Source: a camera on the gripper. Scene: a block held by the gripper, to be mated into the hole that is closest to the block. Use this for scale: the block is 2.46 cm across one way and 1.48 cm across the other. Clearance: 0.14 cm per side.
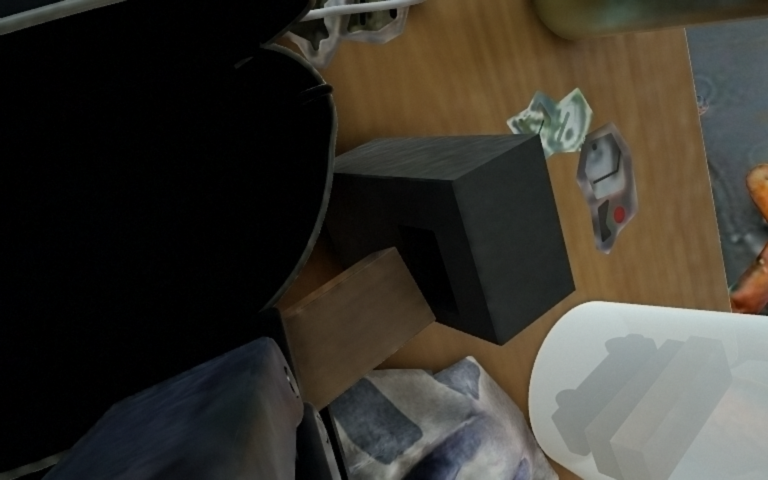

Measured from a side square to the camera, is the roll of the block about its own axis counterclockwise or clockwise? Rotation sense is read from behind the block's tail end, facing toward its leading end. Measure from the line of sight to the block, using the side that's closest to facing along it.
Clockwise
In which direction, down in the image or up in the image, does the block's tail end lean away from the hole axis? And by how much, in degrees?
3° down
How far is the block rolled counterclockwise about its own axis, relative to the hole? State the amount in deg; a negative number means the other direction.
16
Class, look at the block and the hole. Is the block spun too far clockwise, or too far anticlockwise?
anticlockwise
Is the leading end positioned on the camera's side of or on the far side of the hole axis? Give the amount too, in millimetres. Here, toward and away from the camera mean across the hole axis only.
4.9 mm to the far side
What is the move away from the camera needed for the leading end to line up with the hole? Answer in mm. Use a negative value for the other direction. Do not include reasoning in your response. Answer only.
-4.9
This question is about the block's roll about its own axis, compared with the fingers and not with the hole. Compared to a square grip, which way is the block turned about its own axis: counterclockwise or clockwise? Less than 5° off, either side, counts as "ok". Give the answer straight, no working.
Counterclockwise
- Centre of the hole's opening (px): (428, 269)
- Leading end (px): (404, 284)
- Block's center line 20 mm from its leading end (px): (352, 321)
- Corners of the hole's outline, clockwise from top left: (396, 224), (433, 230), (460, 315), (423, 302)
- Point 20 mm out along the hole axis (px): (374, 302)
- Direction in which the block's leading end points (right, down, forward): [0.74, -0.48, 0.47]
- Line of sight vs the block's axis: 63°
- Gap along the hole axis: 6.9 mm
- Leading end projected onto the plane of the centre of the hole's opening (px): (421, 273)
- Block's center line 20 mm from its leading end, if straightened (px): (349, 318)
